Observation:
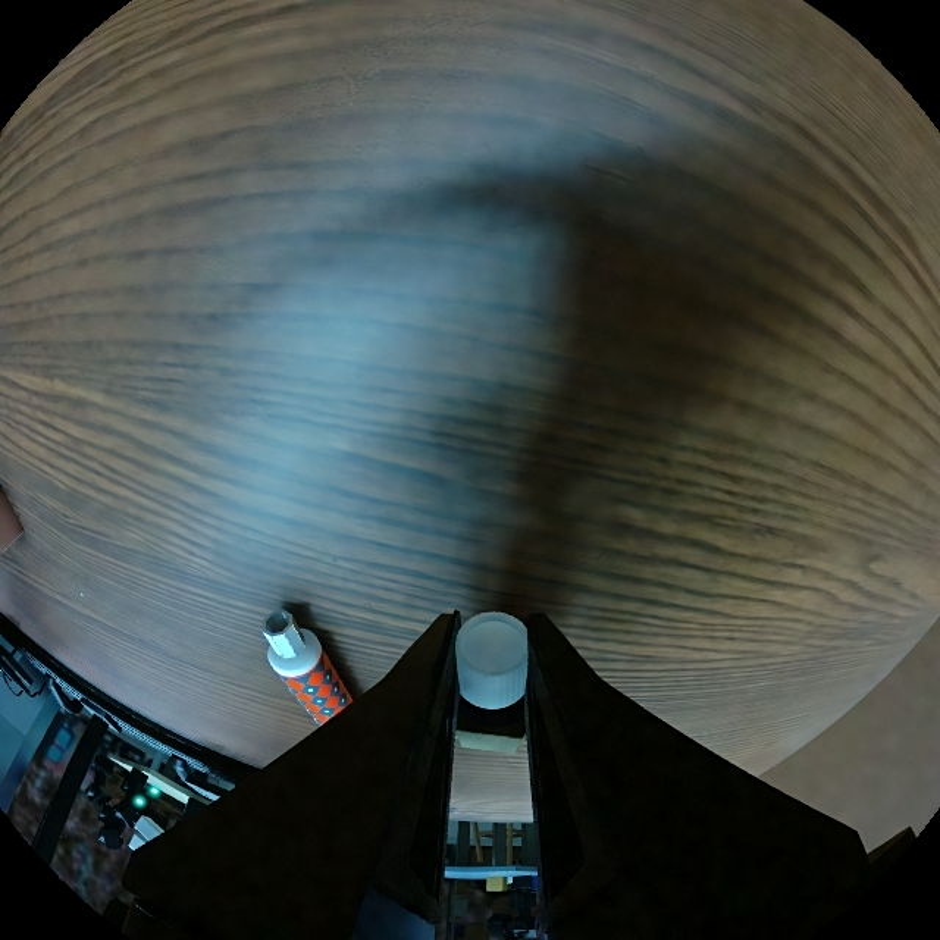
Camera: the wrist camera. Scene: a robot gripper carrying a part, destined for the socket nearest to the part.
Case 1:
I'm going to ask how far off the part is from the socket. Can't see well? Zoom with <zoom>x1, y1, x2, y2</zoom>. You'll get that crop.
<zoom>400, 610, 550, 760</zoom>
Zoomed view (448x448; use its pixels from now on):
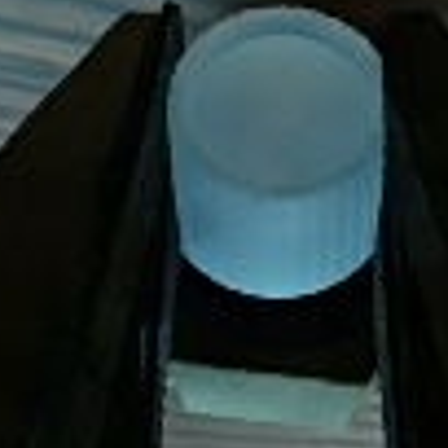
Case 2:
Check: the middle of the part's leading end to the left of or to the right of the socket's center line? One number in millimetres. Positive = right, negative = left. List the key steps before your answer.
Leading end at x=278, y=197, socket at x=289, y=222
Gap along the axis ≈ 6.0 mm
Pushed straight in, it lands at x=277, y=219
Its miss has a component of 11.5 px left
Scale that way ≈ 11.96 px/mm
Offset = 11.5 / 11.96 = 1.0 mm
=> -1.0
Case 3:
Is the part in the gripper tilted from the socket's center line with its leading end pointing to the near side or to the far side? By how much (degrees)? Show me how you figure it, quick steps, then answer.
Leading end at x=278, y=197
10 mm back along its center line: x=280, y=144
If it were straight, that would be at x=279, y=155
The difference has a component of 10.9 px to the far side
At about 12.43 px/mm, that's 10.9 / 12.43 = 0.9 mm
Its tail end leans asin(0.9 / 10) = 5° that way, so its leading end points to the near side
=> Near side, 5 deg
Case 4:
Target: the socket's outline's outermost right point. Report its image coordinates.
x=399, y=223
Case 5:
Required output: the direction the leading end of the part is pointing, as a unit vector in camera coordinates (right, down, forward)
[0.03, 0.80, 0.60]
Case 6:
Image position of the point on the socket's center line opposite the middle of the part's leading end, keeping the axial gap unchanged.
x=290, y=200
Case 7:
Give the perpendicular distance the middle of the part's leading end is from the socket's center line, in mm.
1.0 mm
